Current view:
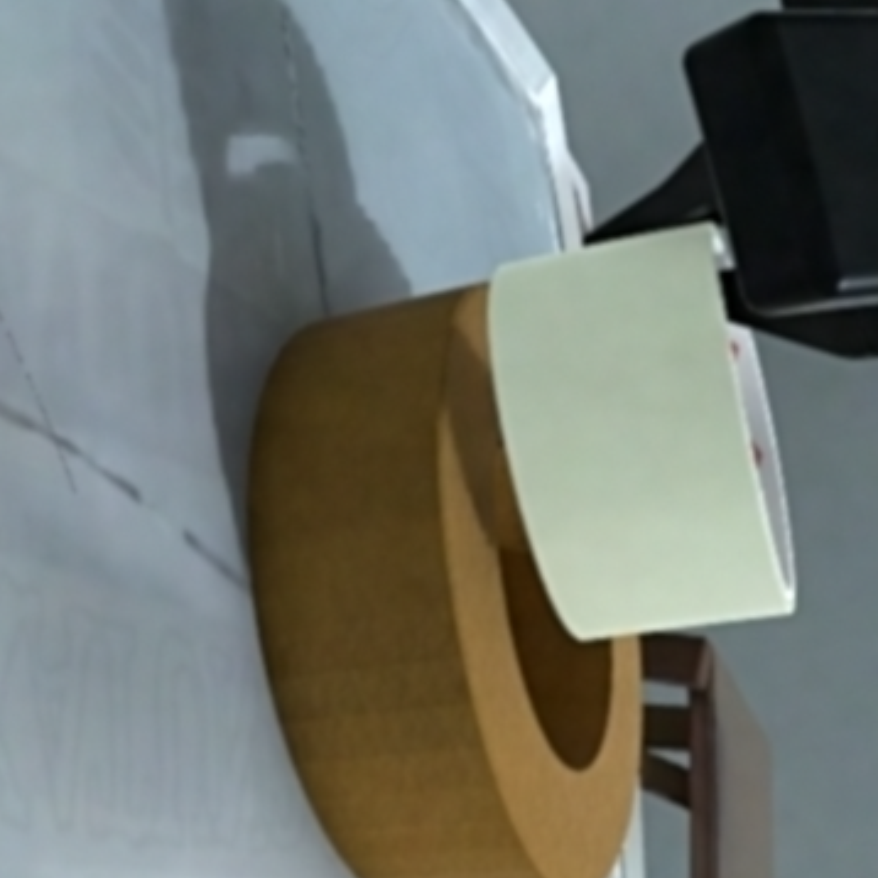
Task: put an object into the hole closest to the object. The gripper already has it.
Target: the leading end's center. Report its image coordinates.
(548, 451)
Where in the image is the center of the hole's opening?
(560, 586)
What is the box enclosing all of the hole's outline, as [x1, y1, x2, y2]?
[495, 404, 612, 771]
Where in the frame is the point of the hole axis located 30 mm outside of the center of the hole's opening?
(682, 571)
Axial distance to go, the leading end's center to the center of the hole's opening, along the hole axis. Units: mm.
7.6 mm
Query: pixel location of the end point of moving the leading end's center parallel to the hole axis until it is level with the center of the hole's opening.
(517, 456)
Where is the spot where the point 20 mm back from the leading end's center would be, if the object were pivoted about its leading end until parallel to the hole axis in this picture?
(634, 437)
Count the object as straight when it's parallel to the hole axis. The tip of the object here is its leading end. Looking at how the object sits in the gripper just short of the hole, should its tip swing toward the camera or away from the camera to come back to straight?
Its tip should swing 4° away from the camera.
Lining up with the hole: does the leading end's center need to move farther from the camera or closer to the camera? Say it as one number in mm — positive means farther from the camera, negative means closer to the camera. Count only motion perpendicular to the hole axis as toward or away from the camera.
15.5
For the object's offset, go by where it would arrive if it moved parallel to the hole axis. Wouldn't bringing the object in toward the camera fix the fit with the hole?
No
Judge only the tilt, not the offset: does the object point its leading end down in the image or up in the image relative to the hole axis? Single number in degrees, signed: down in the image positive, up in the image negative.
1
